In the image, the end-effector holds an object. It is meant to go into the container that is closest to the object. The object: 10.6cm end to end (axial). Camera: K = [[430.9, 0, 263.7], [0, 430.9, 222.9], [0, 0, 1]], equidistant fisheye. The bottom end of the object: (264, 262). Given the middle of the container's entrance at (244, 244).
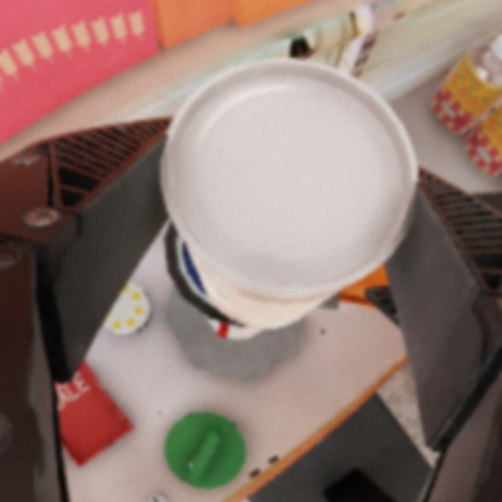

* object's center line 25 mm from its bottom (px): (268, 249)
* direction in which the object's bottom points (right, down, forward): [-0.06, 0.31, 0.95]
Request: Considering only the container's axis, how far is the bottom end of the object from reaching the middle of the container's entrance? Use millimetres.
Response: Can't tell exactly from nearly end-on: roughly 0 to 11 mm. A side view would help.
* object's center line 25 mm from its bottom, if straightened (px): (268, 249)
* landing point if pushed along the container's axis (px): (263, 265)
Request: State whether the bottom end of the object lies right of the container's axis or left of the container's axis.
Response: right
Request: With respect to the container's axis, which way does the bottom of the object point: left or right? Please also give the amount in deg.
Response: 0°
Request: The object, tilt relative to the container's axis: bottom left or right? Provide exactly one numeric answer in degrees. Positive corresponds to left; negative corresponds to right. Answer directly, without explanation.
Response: 0
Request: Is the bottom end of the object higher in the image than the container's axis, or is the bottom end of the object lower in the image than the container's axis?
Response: lower
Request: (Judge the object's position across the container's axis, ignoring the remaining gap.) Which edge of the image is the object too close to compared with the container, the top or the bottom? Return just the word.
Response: bottom
